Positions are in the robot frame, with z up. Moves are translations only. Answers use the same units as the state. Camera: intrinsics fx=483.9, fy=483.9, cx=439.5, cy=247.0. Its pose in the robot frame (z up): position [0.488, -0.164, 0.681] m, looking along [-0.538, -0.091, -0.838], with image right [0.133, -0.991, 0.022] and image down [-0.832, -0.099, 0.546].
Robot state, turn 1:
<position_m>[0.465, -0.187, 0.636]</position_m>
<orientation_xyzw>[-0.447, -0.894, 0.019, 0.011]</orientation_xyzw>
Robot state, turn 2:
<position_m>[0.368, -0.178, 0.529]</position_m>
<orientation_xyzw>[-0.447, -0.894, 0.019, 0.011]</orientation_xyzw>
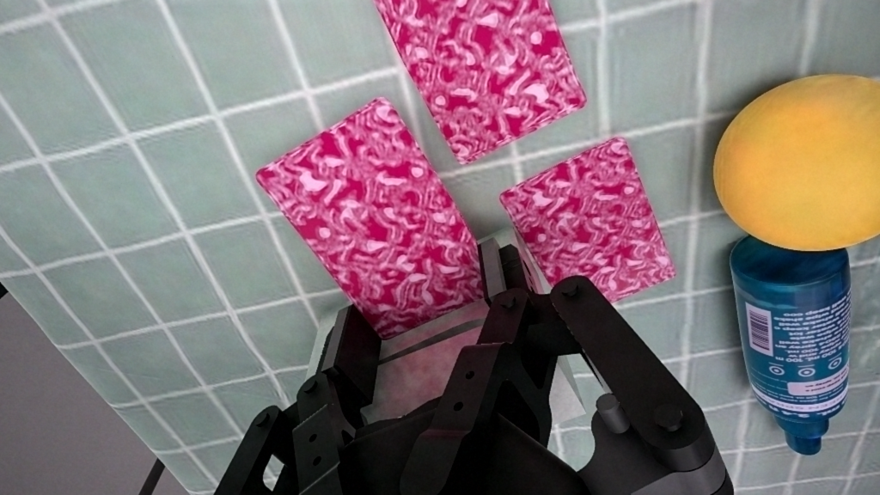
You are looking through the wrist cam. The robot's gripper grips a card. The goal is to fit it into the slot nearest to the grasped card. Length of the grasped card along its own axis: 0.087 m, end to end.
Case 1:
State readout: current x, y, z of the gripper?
[0.368, -0.178, 0.529]

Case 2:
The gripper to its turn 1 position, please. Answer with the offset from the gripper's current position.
[0.097, -0.009, 0.107]

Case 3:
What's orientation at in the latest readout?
[-0.447, -0.894, 0.019, 0.011]
